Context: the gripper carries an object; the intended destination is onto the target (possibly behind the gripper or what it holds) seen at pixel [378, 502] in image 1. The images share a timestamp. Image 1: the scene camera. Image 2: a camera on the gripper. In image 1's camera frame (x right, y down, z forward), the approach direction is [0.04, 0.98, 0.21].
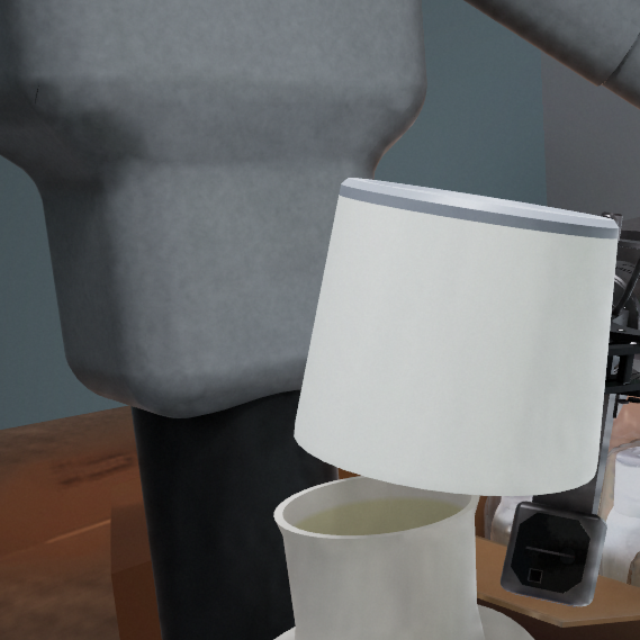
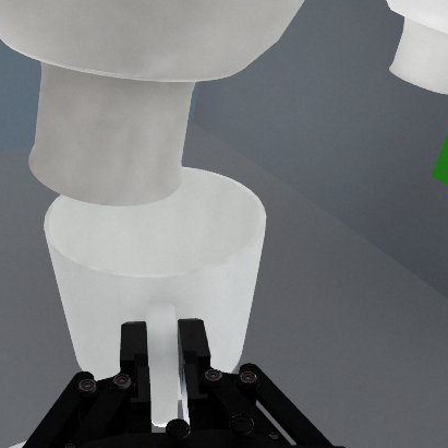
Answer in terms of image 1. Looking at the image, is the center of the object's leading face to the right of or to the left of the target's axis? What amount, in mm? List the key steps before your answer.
Leading end at x=448, y=446, target at x=378, y=502
Gap along the axis ≈ 16.8 mm
Pushed straight on, it lands at x=451, y=499
Its miss has a component of 73.4 px to the right
Scale that way ≈ 3.3 px/mm
Offset = 73.4 / 3.3 = 22.2 mm
=> 22.2 mm right
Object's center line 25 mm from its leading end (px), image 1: x=459, y=366
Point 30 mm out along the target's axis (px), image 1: x=370, y=407
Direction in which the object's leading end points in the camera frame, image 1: [-0.16, 0.97, 0.18]
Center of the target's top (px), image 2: x=106, y=163
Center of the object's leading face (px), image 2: x=154, y=211
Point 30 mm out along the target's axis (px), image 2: x=98, y=225
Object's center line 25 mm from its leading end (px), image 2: x=156, y=262
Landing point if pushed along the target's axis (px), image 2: x=161, y=175
